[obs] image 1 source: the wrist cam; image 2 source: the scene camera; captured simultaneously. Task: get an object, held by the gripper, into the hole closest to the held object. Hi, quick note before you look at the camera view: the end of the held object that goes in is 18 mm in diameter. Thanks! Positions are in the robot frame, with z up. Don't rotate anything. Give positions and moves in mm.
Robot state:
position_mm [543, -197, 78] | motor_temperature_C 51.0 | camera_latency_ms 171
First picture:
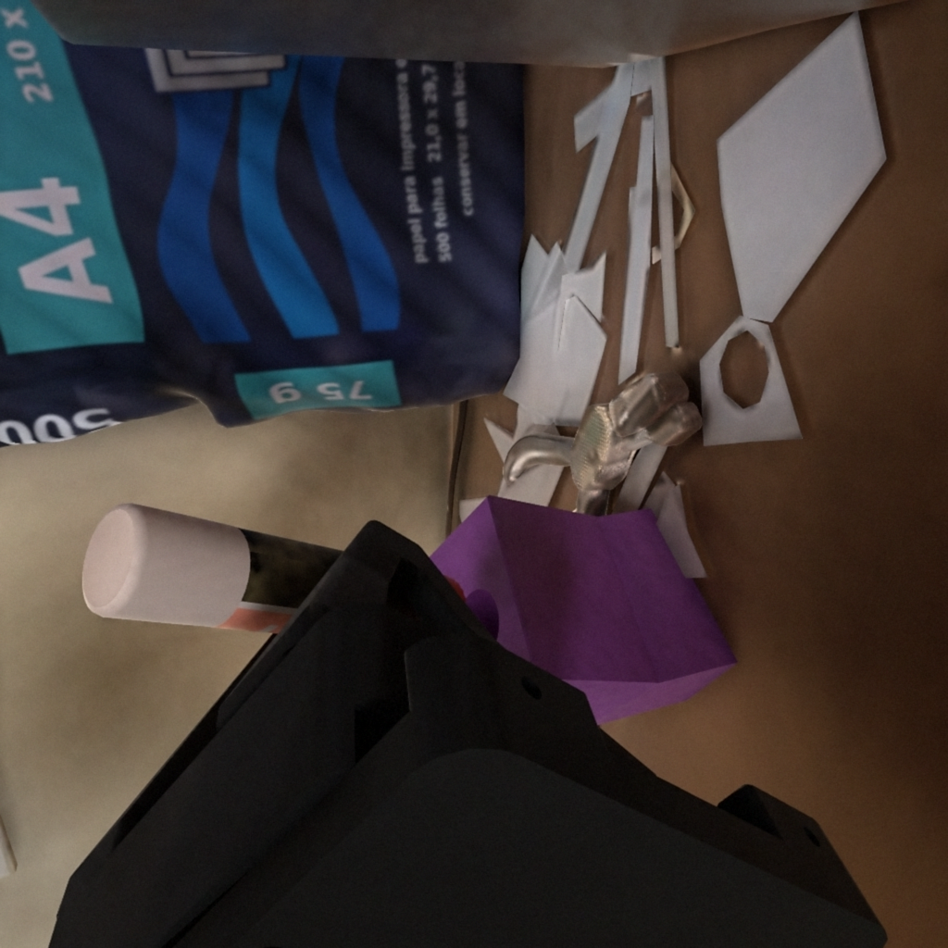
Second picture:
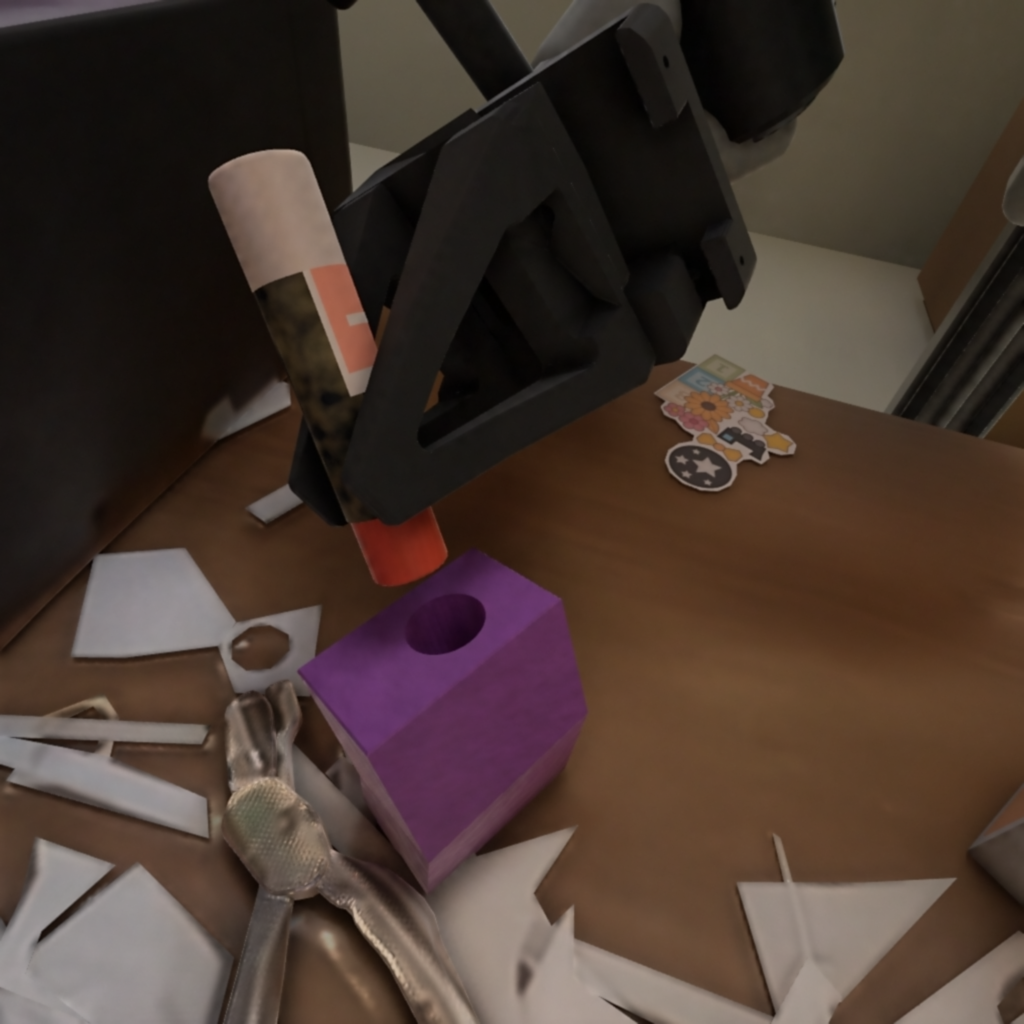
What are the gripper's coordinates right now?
[543, -197, 78]
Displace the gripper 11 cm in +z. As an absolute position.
[543, -197, 188]
